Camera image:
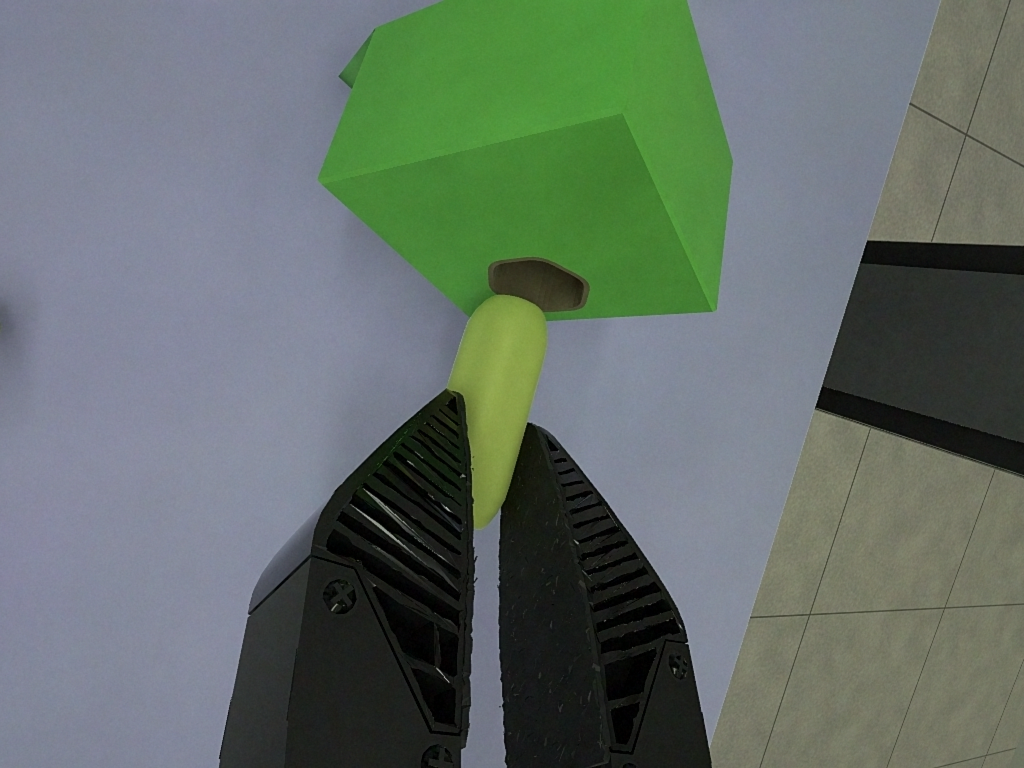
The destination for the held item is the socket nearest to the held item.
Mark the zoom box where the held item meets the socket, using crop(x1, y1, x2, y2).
crop(370, 220, 650, 500)
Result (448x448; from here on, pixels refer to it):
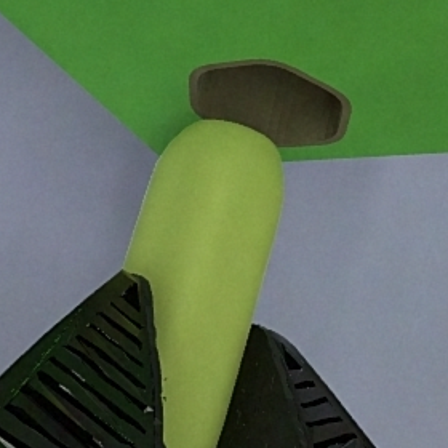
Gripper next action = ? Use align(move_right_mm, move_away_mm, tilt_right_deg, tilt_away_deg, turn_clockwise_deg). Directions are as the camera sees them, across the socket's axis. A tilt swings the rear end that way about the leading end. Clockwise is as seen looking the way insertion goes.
align(3.9, -2.1, 3, -6, 0)
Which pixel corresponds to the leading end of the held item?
x=234, y=138
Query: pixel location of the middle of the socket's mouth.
x=268, y=106
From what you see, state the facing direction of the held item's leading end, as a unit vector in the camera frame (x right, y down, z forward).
[0.27, -0.93, 0.24]
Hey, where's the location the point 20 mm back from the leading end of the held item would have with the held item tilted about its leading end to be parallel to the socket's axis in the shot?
x=205, y=261
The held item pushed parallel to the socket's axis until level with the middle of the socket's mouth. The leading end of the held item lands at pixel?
x=241, y=107
